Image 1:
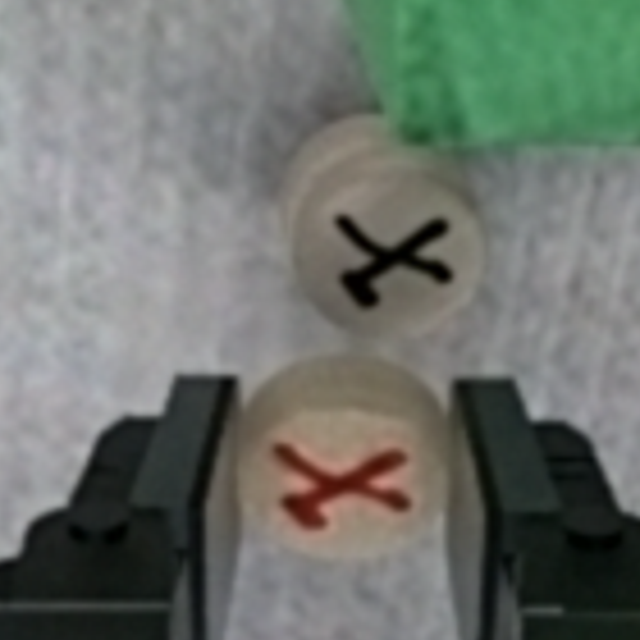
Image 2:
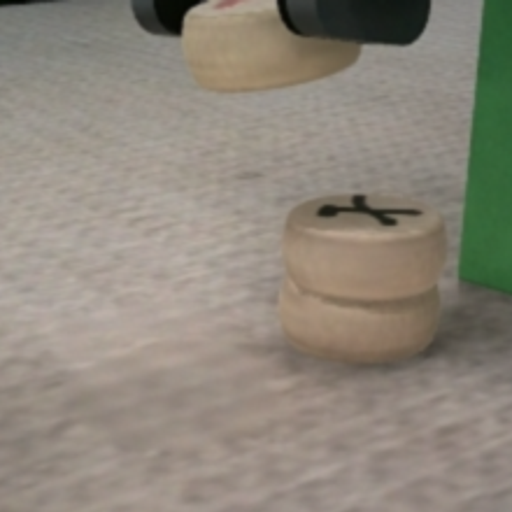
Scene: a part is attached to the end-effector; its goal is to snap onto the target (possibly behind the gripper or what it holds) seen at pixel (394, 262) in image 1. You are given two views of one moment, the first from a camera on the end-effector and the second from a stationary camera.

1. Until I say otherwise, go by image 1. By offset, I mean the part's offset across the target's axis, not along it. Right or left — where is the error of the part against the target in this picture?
Left

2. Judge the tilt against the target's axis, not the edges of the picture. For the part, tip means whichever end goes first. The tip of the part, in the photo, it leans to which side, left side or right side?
right

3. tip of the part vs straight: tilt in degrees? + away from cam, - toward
-7°

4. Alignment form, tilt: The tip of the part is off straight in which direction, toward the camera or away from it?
The tip is off straight by 7° toward the camera.

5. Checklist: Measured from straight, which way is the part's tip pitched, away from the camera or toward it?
The tip is pitched 7° toward the camera.

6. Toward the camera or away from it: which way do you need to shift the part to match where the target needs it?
Toward

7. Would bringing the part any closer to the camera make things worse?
No

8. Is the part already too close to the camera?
No
